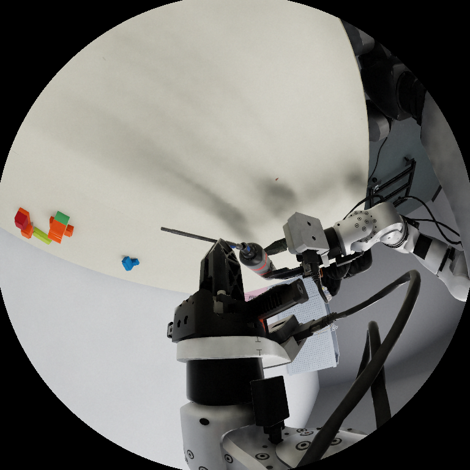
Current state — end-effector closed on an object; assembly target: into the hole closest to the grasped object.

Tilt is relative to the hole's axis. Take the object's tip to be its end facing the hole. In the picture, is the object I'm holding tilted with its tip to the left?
No
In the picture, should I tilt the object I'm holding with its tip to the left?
Yes
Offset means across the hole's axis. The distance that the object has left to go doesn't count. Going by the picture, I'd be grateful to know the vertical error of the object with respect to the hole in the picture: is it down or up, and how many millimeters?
Down, 2.5 mm
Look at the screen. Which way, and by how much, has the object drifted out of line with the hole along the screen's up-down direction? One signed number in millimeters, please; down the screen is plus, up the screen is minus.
+2.5 mm
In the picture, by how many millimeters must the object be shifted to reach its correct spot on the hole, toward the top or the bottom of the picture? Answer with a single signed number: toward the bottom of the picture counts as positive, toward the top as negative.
-2.5 mm
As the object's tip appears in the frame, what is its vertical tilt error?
Tip tilted up
